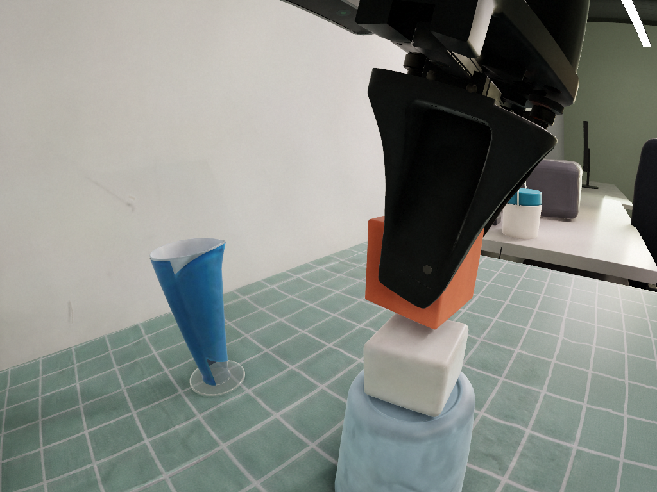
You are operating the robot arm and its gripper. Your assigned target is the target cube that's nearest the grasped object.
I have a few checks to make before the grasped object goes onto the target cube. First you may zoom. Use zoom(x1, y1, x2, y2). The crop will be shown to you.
zoom(340, 260, 510, 430)
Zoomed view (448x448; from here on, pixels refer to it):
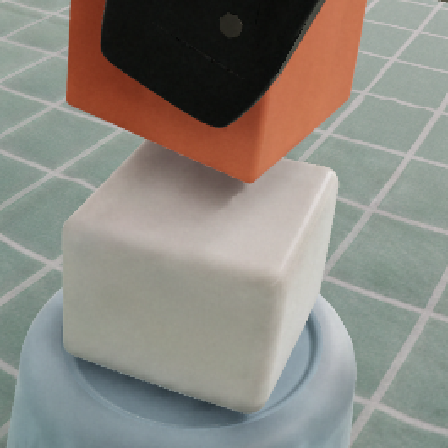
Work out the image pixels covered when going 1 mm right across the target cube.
6.6
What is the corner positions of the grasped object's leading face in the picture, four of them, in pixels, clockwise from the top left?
(62, 104), (183, 42), (350, 100), (251, 187)
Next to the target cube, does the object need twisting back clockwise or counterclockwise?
counterclockwise
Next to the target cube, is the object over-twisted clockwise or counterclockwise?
clockwise
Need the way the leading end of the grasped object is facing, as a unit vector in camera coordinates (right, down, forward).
[0.00, 0.95, 0.32]
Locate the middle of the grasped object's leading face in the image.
(212, 103)
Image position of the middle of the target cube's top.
(209, 193)
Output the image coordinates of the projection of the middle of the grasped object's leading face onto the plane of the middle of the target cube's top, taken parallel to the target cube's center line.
(210, 139)
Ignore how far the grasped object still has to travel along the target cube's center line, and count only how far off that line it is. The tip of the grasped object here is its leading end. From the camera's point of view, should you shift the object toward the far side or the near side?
The near side
